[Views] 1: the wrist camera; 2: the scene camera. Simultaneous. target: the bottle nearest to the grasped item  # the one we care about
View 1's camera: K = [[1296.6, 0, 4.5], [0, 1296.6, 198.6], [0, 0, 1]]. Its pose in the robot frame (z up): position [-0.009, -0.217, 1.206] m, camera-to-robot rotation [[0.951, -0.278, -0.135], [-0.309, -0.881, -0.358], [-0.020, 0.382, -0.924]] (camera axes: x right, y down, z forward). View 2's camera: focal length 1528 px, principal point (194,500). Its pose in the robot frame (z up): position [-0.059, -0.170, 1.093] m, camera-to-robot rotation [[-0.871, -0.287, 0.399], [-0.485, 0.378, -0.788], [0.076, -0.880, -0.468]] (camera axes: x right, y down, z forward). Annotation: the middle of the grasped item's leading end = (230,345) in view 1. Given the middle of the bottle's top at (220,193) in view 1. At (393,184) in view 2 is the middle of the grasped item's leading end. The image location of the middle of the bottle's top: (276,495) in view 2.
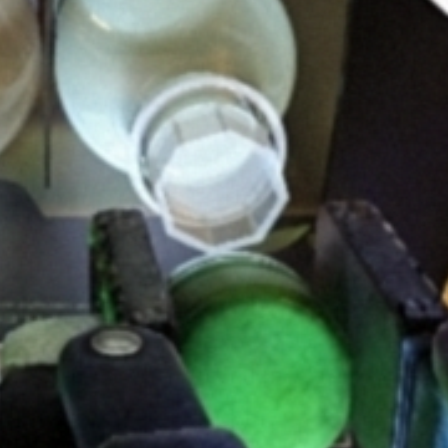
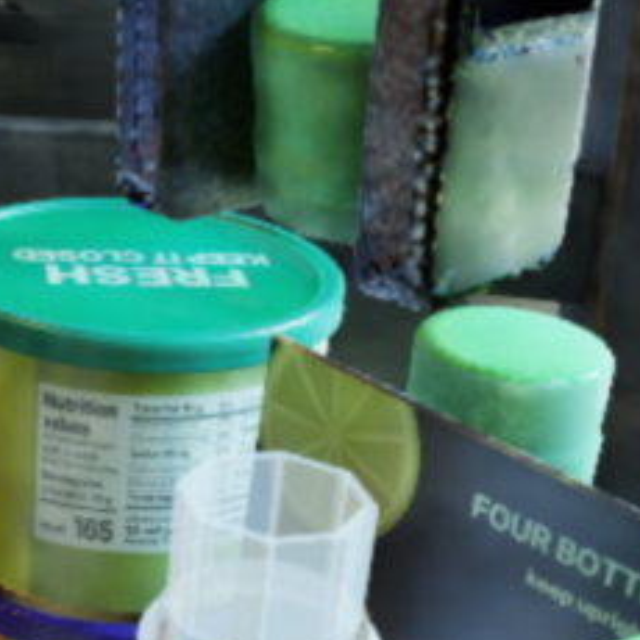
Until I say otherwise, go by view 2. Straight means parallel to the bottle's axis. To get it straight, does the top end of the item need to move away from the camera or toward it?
Away
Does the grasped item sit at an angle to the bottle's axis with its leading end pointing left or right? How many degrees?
right, 8.9°
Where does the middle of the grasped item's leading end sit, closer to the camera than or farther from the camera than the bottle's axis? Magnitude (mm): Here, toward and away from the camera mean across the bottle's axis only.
farther, 5.3 mm
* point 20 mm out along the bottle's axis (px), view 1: (239,247)
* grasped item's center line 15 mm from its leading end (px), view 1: (251,380)
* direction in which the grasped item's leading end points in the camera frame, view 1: [0.00, -0.18, 0.98]
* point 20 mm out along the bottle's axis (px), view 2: (297,312)
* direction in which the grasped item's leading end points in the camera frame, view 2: [0.10, 0.81, 0.58]
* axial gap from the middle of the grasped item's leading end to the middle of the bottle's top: 31.9 mm
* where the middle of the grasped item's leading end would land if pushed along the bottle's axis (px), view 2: (351,481)
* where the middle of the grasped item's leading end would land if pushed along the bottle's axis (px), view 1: (201,246)
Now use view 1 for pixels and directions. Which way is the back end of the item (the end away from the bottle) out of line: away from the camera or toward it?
Toward it
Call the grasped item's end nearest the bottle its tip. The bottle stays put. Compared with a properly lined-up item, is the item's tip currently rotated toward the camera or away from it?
The tip is rotated 11.2° away from the camera.
